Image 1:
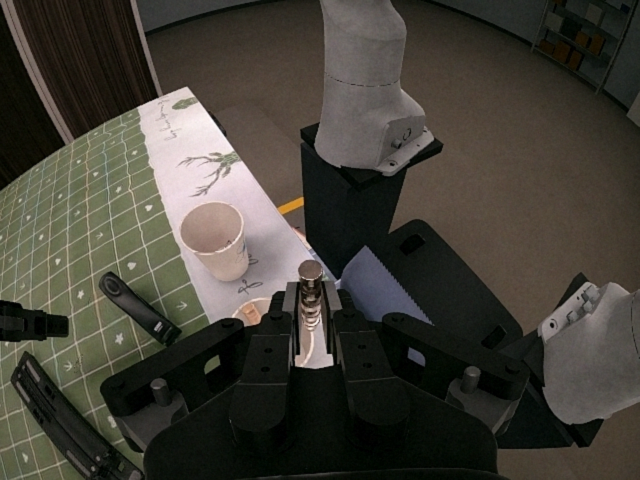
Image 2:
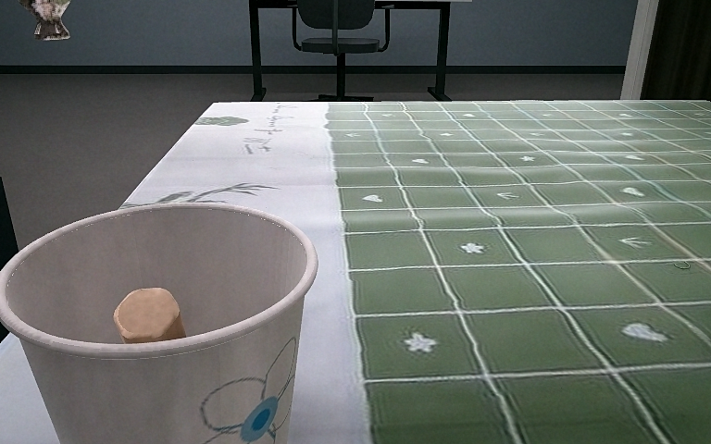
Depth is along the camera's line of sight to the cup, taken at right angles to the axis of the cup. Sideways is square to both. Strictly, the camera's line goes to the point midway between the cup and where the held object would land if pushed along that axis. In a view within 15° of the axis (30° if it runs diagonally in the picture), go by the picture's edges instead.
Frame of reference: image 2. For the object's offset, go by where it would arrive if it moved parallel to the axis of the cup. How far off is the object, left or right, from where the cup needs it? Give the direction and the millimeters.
18.4 mm left

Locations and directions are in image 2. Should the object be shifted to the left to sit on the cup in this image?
No

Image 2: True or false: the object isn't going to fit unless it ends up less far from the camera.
True

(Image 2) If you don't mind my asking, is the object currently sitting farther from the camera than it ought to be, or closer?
farther
